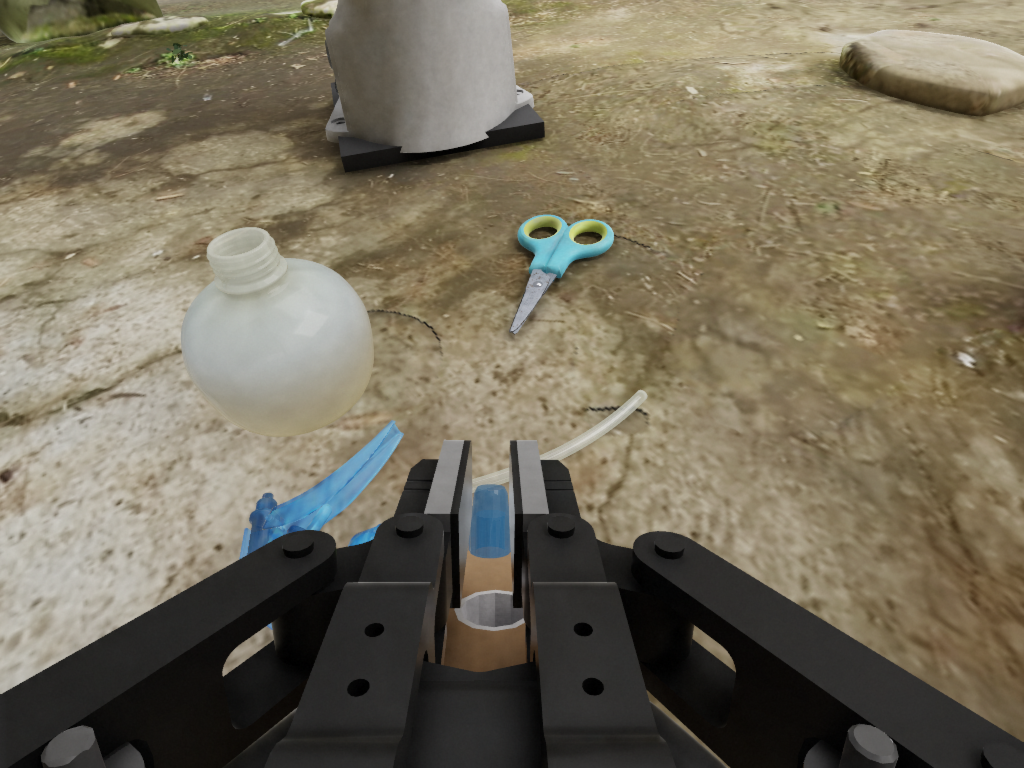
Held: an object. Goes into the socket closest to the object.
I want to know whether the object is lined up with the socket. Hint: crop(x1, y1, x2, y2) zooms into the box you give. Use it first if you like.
crop(390, 420, 620, 650)
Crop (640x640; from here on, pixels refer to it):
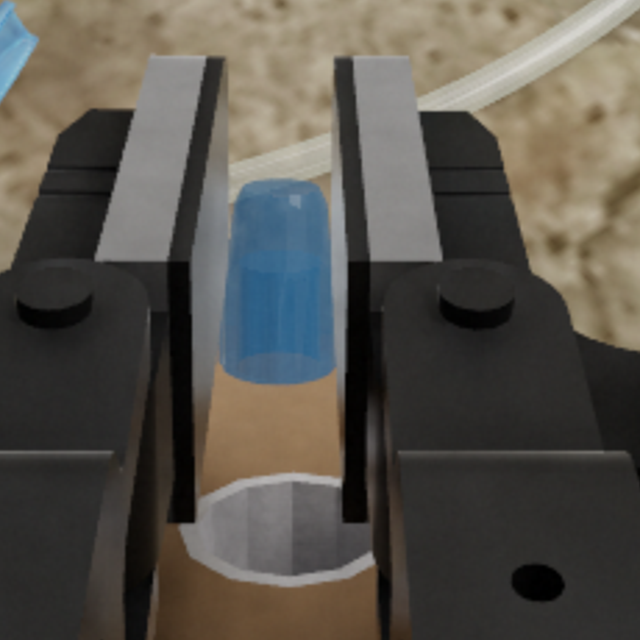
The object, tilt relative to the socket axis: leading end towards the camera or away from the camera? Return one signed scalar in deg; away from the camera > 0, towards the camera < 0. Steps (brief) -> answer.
If it were straight, the object would be seen about 67° from end-on
It's seen about 71° from end-on
Its back end leans 71 - 67 = 4° away from the camera, so its leading end points towards the camera
Answer: -4
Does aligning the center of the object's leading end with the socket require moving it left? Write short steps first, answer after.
Leading end at x=278, y=365, socket at x=291, y=525
Gap along the axis ≈ 13.9 mm
Pushed straight in, it lands at x=279, y=505
Its miss has a component of 11.4 px left
Scale that way ≈ 10.64 px/mm
Offset = 11.4 / 10.64 = 1.1 mm
Answer: No
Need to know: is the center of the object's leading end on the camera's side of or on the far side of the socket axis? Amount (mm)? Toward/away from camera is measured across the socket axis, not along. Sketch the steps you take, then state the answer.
Leading end at x=278, y=365, socket at x=291, y=525
Gap along the axis ≈ 13.9 mm
Pushed straight in, it lands at x=279, y=505
Its miss has a component of 20.7 px away from the camera
Scale that way ≈ 5.34 px/mm
Offset = 20.7 / 5.34 = 3.9 mm
Answer: 3.9 mm to the far side
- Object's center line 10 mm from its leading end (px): x=279, y=261
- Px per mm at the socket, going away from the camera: 5.5
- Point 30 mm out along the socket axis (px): x=289, y=213
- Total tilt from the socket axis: 4°
